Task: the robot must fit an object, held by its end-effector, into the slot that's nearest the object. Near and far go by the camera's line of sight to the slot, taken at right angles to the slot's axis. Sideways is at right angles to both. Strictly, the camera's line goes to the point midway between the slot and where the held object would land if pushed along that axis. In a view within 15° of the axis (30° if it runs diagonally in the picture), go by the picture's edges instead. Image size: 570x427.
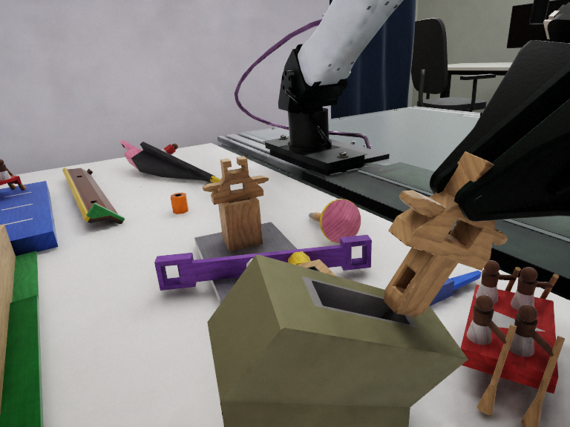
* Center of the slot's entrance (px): [363, 303]
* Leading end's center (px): [399, 309]
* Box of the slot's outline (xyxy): [311, 280, 410, 324]
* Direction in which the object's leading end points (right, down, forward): [-0.44, 0.86, 0.27]
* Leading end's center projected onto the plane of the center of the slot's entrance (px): [395, 313]
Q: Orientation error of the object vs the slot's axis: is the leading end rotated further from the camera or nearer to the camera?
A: Nearer
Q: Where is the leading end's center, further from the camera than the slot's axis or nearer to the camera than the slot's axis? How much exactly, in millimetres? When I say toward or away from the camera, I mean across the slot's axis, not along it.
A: Further, 14 mm
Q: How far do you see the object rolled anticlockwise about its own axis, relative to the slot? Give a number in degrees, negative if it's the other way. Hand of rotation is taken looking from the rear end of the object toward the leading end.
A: -1
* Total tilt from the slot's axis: 11 degrees
